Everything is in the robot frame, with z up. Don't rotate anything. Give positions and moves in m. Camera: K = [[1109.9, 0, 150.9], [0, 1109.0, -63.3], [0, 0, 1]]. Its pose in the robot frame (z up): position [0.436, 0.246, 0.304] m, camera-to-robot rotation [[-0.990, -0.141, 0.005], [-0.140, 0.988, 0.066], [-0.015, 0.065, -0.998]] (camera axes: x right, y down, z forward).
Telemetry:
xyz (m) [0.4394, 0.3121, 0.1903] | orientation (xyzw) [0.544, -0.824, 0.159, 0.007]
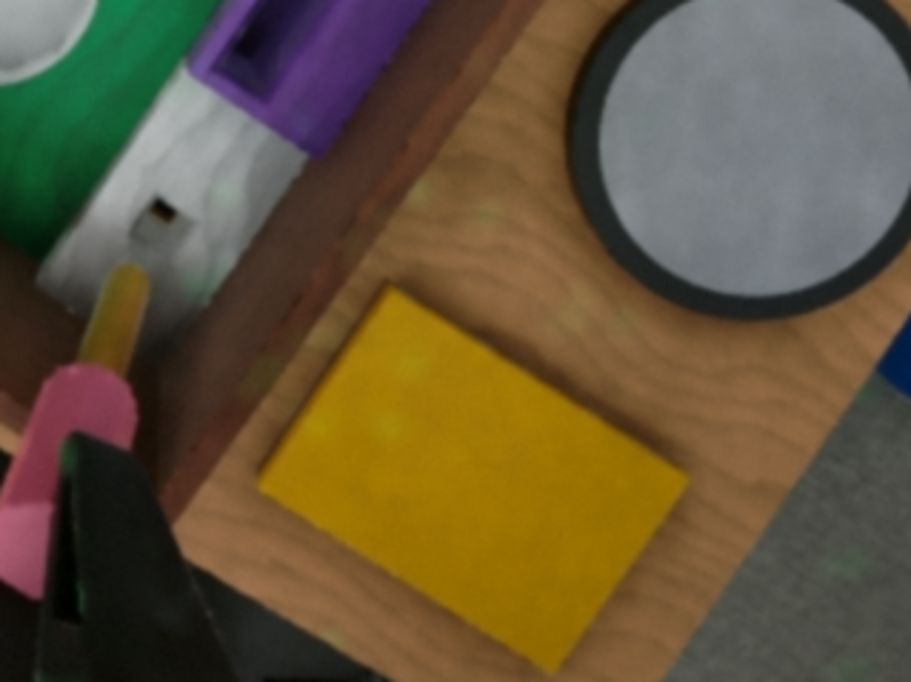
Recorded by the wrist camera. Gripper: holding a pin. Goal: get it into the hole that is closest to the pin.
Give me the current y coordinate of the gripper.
0.3121
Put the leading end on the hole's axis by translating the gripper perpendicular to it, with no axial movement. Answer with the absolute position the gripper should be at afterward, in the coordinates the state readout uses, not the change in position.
[0.4348, 0.3123, 0.1903]
